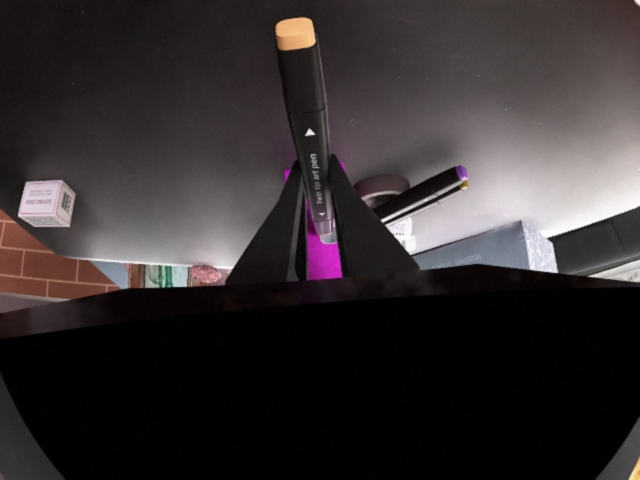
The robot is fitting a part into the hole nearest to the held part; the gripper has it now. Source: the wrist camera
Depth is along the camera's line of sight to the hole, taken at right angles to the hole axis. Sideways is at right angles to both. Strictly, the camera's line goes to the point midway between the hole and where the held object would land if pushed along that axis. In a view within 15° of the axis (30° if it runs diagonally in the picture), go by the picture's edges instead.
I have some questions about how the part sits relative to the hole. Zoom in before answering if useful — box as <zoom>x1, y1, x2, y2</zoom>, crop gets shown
<zoom>290, 170, 390, 270</zoom>
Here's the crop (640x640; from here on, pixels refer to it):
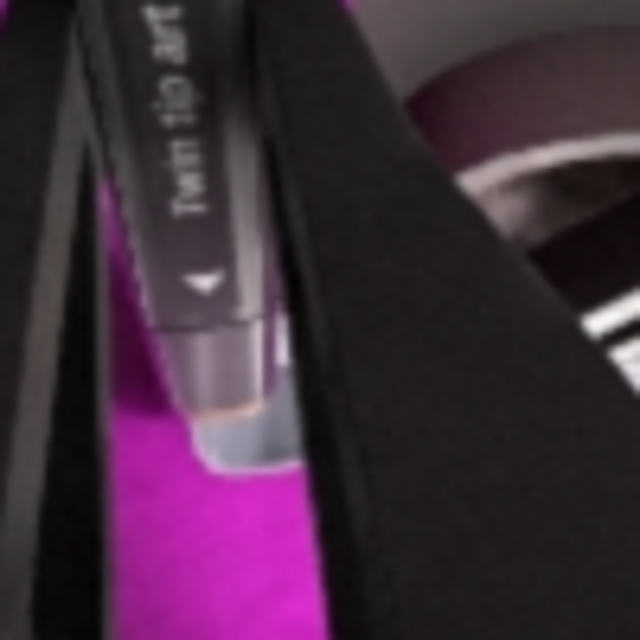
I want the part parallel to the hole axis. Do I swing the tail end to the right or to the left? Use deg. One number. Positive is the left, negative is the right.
6
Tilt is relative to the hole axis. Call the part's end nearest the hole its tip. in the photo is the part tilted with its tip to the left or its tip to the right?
left
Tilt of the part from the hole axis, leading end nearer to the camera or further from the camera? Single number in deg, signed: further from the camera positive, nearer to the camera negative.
-4
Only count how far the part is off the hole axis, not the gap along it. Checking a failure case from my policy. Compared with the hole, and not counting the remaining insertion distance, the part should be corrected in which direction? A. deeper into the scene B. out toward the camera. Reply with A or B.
B
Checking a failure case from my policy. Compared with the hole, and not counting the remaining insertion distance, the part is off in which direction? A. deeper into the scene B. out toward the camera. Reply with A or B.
A
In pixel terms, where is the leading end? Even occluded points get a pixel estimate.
[220, 377]
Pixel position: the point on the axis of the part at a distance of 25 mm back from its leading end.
[206, 281]
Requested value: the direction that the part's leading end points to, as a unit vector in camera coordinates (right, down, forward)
[0.07, 0.34, 0.94]
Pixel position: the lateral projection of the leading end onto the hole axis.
[263, 387]
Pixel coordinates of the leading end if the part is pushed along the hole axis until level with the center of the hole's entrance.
[222, 383]
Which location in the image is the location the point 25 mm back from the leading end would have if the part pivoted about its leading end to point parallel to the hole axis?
[188, 305]
